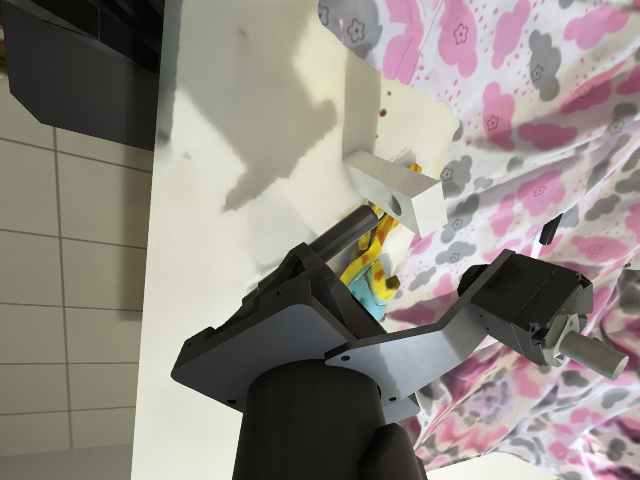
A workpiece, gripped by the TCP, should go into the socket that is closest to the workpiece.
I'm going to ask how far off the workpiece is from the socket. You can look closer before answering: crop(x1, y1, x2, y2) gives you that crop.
crop(270, 140, 400, 270)
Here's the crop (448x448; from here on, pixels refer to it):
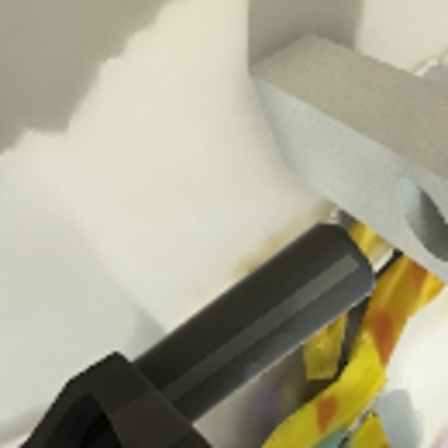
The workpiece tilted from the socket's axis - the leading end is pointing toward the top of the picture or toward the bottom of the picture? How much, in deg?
6° up
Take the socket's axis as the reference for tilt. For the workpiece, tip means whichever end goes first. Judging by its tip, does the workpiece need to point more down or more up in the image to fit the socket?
down
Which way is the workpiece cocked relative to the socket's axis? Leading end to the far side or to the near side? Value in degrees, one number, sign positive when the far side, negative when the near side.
-8
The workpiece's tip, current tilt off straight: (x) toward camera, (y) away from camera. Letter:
x
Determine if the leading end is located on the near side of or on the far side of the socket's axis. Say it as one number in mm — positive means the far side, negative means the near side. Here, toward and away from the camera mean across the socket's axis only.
-1.0
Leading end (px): (355, 248)
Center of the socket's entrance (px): (424, 219)
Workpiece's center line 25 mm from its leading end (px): (260, 319)
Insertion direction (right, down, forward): [0.86, -0.51, 0.03]
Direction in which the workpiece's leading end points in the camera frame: [0.80, -0.60, -0.11]
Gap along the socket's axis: 16.3 mm
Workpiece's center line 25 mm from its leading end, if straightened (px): (254, 308)
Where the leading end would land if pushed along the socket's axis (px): (420, 210)
